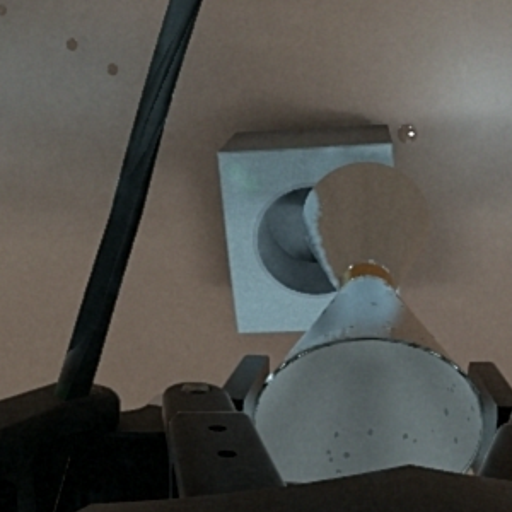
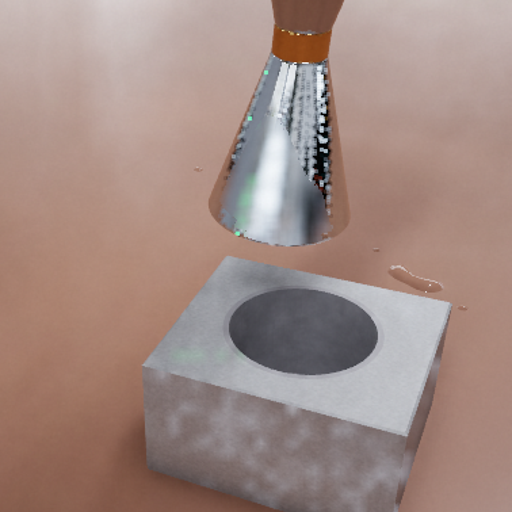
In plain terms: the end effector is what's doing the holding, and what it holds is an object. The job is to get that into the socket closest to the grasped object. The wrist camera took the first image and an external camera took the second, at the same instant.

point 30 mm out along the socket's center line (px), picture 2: (309, 244)
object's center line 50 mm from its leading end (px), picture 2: (299, 51)
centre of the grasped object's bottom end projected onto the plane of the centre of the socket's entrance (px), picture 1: (365, 199)
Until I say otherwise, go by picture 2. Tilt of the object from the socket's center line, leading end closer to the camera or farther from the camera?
farther
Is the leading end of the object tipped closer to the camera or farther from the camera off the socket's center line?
farther
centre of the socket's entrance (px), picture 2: (302, 328)
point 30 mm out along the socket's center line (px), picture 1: (309, 270)
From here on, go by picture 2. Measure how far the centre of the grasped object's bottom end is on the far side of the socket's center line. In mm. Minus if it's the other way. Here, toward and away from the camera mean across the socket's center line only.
24
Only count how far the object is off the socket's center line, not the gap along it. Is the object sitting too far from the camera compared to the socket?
Yes
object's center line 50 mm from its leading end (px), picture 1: (366, 288)
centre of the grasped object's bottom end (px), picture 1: (366, 222)
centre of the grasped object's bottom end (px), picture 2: (278, 208)
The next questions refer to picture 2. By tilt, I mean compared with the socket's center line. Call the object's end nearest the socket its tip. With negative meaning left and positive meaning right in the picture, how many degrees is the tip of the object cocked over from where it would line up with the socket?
-4°
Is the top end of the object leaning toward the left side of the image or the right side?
Right side
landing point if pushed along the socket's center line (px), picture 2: (274, 284)
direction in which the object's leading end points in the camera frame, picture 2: [-0.04, 0.79, 0.62]
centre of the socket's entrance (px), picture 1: (314, 242)
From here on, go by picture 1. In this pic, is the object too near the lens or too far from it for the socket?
Too near
